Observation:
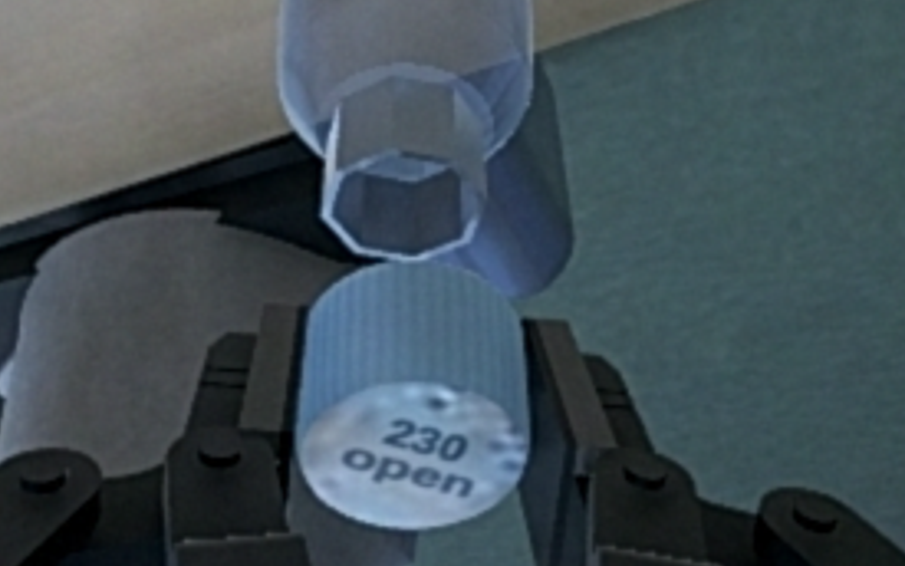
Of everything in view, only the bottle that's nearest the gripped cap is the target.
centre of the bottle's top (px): [403, 208]
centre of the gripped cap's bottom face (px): [412, 338]
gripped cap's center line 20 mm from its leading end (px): [413, 445]
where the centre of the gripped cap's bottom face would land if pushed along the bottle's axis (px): [413, 217]
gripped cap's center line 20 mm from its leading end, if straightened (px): [411, 456]
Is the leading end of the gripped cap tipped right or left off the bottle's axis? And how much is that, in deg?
left, 1 degree
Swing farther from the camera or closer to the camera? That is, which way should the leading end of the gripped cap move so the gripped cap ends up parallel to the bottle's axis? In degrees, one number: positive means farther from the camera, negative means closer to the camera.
-7
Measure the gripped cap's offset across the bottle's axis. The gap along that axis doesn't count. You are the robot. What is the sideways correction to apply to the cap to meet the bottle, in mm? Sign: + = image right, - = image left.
-2 mm
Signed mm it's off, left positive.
-2 mm
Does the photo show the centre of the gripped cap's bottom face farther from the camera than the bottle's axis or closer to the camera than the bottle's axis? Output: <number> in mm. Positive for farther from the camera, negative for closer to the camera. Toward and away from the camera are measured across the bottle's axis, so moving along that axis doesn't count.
2
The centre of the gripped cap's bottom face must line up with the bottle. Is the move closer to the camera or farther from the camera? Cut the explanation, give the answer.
closer
